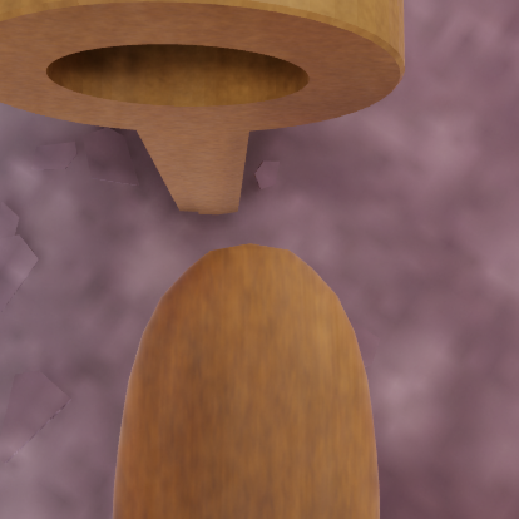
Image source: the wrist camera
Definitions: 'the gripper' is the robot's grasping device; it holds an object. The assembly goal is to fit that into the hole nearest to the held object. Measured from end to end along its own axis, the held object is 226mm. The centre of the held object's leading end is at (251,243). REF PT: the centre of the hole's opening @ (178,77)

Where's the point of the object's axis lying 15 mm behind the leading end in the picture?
(249,379)
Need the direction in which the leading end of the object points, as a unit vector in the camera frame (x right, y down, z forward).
[0.01, -0.99, 0.14]
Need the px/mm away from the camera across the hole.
2.4
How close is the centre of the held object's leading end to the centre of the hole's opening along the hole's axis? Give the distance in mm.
20.5 mm
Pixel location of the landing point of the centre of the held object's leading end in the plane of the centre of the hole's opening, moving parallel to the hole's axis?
(253,69)
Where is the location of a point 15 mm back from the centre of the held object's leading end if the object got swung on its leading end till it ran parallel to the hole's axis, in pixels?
(248,379)
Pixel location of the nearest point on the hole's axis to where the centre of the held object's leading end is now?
(172,247)
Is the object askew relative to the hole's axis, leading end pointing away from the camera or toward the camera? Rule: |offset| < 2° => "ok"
Toward
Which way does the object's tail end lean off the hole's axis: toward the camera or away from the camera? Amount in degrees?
Away, 8.8°
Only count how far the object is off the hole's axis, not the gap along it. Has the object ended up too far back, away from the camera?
No
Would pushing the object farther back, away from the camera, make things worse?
No
